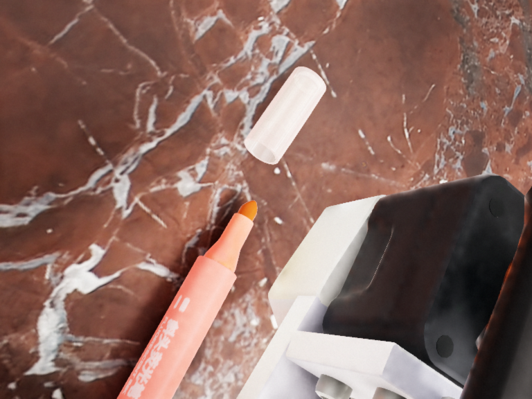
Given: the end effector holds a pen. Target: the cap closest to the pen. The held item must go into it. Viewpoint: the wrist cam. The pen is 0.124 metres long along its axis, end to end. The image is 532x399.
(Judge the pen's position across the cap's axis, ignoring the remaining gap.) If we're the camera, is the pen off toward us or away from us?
away from us

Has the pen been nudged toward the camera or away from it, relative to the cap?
Away from it

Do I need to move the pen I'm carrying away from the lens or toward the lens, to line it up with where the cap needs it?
I need to move it toward the lens.

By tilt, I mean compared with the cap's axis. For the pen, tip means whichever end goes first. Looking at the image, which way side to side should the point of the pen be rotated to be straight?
Right

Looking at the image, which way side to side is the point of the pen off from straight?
Left

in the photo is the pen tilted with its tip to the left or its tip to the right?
left

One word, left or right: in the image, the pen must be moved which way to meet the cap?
left
